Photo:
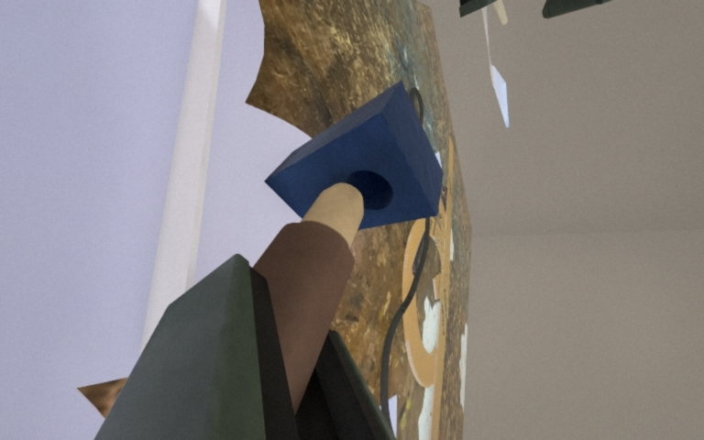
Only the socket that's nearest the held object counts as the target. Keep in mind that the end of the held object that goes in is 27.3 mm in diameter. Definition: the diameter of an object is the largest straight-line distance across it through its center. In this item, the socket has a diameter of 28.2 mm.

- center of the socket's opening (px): x=368, y=191
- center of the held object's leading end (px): x=347, y=195
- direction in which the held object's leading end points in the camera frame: [0.35, -0.73, 0.59]
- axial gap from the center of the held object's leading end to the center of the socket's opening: 10.5 mm
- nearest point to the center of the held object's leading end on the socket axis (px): x=362, y=204
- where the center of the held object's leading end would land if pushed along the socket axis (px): x=354, y=183
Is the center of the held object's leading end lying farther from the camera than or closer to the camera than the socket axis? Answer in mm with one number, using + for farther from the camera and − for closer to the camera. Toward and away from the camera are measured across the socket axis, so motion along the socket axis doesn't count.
-1.2
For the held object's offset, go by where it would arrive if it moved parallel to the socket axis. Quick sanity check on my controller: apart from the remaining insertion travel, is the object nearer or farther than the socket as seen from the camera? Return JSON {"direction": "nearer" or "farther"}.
{"direction": "nearer"}
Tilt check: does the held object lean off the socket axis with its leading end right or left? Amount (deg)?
0°
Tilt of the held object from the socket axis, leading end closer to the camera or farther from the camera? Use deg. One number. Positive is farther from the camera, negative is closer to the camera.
-1
